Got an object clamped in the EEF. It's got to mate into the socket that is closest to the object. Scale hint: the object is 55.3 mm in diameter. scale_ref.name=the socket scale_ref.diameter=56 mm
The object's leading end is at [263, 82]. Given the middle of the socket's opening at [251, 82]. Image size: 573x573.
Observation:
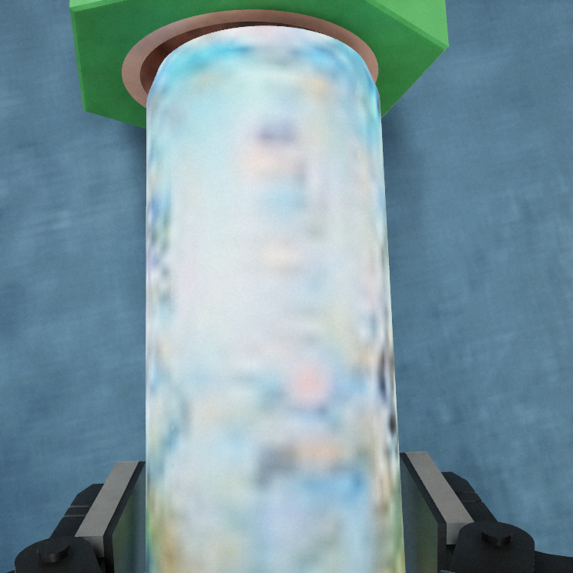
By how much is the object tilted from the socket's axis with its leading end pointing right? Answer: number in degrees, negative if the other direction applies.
0
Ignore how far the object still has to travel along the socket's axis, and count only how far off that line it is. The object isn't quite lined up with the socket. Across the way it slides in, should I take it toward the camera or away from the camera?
away
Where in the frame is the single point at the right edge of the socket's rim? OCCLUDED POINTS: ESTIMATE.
[359, 80]
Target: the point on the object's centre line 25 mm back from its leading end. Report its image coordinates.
[265, 182]
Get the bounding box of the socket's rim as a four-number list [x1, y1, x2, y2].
[140, 21, 360, 126]
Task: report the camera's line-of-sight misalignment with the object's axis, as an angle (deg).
63
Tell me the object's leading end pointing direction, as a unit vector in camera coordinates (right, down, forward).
[-0.03, -0.99, 0.15]
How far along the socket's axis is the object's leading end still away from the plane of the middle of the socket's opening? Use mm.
4.6 mm
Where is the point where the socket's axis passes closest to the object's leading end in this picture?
[251, 99]
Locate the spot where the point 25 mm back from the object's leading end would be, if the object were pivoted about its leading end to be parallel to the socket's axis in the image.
[266, 182]
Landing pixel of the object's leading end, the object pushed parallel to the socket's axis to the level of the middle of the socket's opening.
[262, 64]
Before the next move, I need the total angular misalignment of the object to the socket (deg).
0
